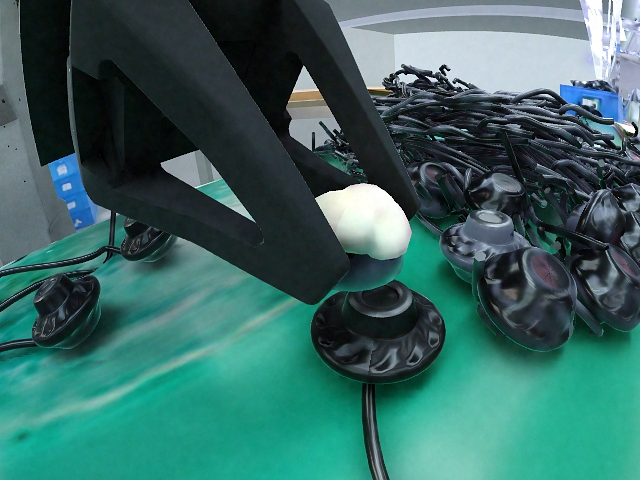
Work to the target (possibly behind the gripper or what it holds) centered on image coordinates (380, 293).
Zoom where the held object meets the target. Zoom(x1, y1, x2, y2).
zoom(270, 190, 470, 390)
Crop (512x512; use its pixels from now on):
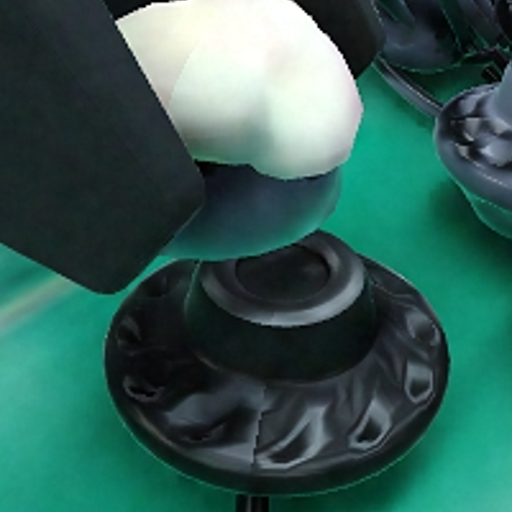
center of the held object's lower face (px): (210, 180)
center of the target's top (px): (282, 265)
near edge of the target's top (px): (284, 324)
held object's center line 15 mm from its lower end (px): (205, 32)
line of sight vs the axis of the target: 52°
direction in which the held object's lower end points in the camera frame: [0.08, 0.88, 0.46]
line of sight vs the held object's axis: 58°
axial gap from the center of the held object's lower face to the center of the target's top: 13.4 mm
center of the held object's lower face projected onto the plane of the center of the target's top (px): (211, 288)

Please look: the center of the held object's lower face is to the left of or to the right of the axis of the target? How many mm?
left, 7.5 mm

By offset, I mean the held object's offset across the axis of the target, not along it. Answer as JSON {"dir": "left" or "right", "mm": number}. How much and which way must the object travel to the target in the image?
{"dir": "right", "mm": 7.5}

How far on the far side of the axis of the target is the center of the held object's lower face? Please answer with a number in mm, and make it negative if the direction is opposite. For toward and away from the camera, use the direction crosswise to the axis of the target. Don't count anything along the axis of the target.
-4.1

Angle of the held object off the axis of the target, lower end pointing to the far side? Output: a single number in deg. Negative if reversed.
-1
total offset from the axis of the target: 8.5 mm
